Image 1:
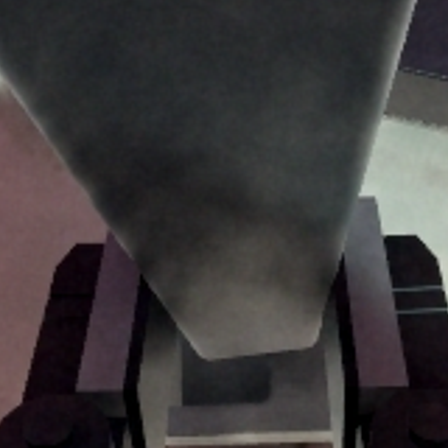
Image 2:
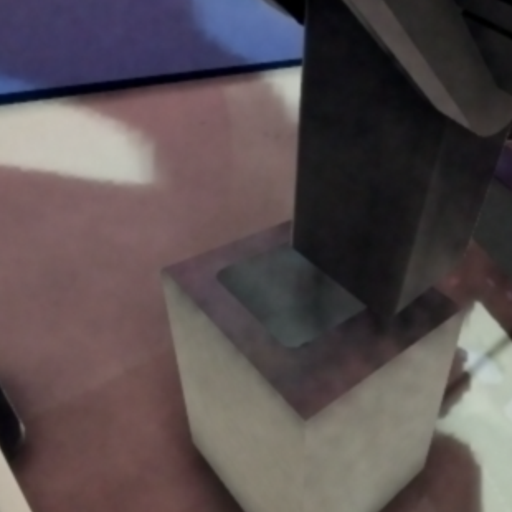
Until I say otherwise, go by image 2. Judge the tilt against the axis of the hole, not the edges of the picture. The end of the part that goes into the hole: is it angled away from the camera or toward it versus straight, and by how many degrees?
Away from the camera, 4°

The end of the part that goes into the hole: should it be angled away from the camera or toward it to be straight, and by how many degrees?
Toward the camera, 4°

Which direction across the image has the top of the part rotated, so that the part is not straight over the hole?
Right

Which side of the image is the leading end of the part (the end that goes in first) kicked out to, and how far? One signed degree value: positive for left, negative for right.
3°

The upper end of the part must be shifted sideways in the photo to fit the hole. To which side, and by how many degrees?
Left, 3°

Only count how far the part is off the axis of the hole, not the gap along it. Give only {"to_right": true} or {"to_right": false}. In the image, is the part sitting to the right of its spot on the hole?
{"to_right": true}

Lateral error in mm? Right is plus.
12 mm

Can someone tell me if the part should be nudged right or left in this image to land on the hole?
It should be nudged left.

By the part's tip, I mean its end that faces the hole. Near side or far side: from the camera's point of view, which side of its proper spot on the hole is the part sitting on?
Near side

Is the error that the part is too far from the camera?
No

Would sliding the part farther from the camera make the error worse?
No

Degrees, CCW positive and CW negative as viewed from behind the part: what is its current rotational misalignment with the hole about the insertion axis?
5°
